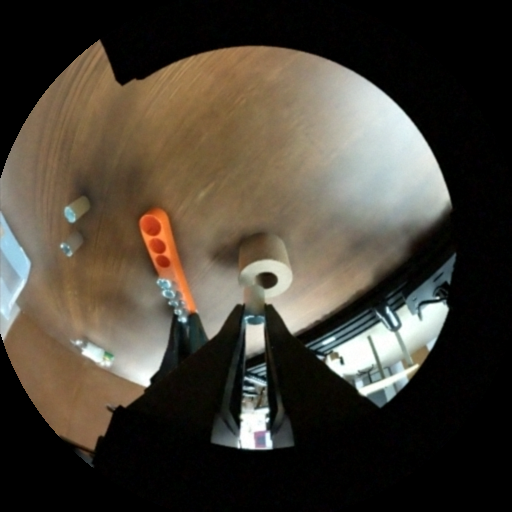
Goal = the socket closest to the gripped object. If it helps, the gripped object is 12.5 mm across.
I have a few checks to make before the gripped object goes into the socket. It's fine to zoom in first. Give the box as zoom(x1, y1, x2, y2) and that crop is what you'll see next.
zoom(180, 250, 280, 350)
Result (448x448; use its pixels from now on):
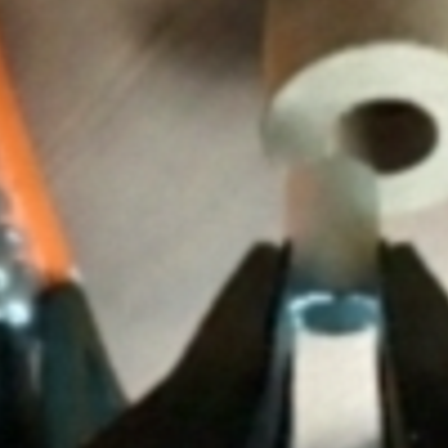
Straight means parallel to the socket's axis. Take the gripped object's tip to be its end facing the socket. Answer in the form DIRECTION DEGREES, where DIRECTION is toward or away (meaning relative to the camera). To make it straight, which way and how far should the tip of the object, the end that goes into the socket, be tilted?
away 6.2
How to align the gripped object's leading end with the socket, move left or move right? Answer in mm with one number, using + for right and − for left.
8
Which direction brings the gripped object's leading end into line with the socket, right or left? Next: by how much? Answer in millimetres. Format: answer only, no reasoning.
8 mm right
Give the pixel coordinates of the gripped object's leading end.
[331, 180]
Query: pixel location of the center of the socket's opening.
[383, 138]
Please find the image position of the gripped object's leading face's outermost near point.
[328, 153]
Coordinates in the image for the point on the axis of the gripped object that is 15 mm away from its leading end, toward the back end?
[334, 278]
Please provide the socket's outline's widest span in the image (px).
113
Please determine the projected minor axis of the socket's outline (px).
79
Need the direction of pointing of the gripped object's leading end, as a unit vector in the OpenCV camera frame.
[-0.03, -0.69, 0.72]
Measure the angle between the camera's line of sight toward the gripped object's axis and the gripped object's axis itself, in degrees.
54.7
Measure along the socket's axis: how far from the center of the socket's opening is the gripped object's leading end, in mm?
8 mm
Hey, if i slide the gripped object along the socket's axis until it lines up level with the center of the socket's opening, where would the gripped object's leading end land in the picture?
[330, 140]
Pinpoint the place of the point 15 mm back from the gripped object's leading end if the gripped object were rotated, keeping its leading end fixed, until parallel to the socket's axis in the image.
[334, 271]
